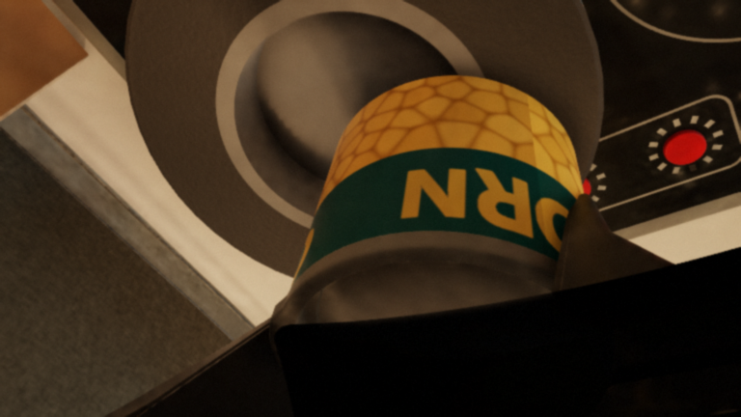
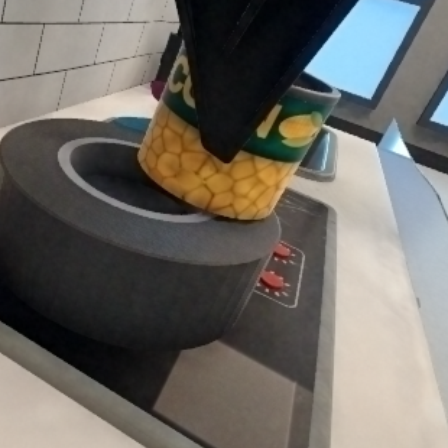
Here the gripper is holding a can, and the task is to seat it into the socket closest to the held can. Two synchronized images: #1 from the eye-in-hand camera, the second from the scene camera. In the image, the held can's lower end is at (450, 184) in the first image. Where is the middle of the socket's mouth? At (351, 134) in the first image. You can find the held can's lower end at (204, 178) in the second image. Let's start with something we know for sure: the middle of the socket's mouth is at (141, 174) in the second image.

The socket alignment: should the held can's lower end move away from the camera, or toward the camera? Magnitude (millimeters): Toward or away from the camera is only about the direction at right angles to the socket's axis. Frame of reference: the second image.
toward, 13 mm
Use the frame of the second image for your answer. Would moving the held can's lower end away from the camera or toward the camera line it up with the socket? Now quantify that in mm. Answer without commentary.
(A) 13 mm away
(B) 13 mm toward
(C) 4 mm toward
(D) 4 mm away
B
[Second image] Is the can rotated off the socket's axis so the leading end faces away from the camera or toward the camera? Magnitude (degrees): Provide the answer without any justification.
away, 1°
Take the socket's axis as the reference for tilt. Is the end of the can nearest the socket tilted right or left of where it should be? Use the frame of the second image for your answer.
left
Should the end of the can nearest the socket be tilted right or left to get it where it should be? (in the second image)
right
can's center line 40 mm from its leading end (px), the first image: (445, 299)
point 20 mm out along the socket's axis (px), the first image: (336, 176)
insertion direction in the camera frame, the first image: [0.16, -0.62, 0.77]
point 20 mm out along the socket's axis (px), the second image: (155, 133)
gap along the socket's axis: 4 mm
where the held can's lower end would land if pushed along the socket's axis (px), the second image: (201, 185)
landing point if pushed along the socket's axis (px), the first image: (451, 176)
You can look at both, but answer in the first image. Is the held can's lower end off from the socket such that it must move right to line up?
no
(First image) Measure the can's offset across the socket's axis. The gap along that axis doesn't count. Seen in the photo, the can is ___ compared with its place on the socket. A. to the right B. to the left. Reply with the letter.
A
